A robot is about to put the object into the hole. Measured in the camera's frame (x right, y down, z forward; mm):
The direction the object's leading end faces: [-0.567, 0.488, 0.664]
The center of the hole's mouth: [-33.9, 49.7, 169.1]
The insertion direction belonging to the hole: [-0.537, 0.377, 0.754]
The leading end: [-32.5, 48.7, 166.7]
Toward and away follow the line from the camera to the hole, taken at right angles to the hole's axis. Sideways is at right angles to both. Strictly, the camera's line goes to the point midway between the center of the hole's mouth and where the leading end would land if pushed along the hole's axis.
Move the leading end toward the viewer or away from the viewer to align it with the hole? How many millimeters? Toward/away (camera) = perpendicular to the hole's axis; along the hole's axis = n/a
away, 0.3 mm
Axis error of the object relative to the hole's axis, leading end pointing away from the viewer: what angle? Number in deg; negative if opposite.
-5.6
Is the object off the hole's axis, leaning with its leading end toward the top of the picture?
no
